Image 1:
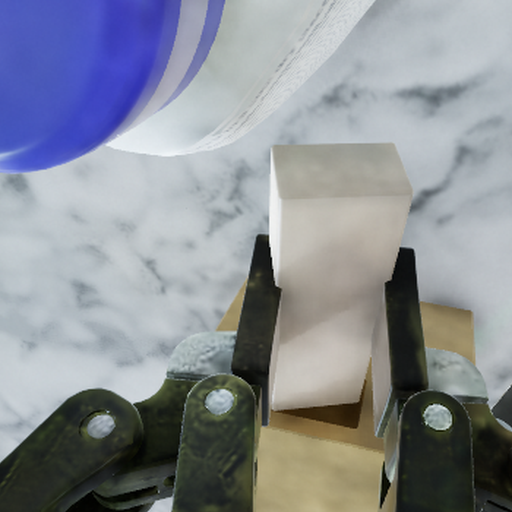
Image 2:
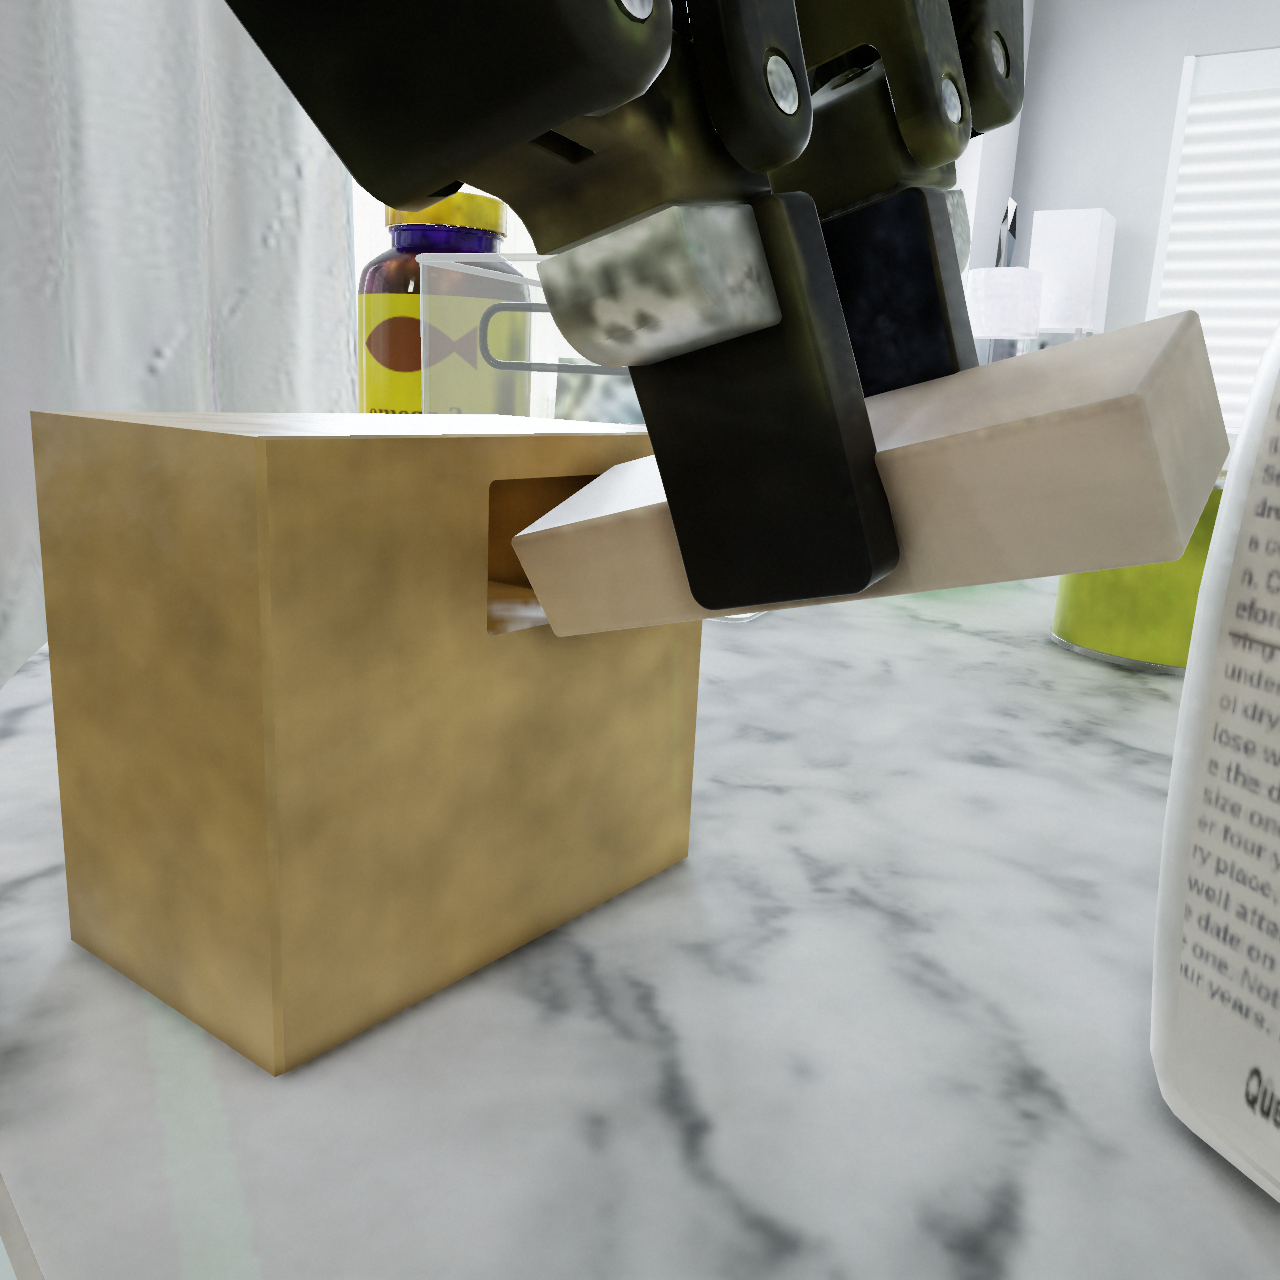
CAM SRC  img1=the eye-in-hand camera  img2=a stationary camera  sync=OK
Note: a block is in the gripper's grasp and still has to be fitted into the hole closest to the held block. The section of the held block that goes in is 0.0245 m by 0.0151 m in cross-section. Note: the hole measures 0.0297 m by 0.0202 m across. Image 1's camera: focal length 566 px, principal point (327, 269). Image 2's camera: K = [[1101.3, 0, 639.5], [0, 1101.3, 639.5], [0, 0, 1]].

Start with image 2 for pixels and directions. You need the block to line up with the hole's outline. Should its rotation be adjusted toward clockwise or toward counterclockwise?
It should be adjusted toward clockwise.
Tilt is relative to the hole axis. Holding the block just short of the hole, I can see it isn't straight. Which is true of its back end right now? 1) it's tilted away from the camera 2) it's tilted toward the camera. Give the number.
2
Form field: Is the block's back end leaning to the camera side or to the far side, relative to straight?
The back end leans 6° to the camera side.
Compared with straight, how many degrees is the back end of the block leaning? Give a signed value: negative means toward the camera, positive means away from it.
-6°
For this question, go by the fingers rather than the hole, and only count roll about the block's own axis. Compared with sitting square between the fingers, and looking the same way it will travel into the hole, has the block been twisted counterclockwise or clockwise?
counterclockwise
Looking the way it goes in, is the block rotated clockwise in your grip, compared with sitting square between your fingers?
No
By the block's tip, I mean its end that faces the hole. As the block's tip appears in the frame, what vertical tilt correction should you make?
Tip tilted up
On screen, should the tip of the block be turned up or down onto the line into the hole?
up
